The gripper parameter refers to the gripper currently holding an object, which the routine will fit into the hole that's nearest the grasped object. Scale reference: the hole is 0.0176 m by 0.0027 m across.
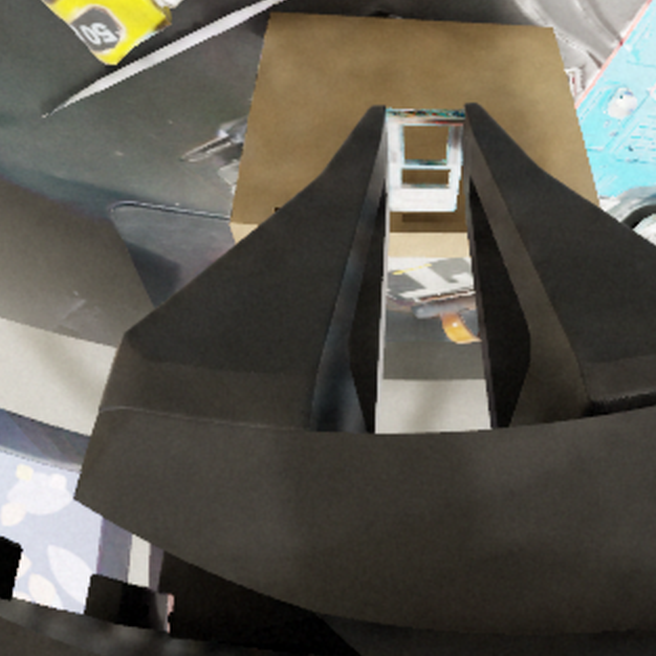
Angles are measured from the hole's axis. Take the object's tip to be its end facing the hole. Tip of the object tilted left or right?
Right

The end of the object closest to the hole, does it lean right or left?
It leans right.

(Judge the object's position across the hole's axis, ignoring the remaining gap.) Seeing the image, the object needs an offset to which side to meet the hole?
The right

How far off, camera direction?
5 mm too close to the camera.
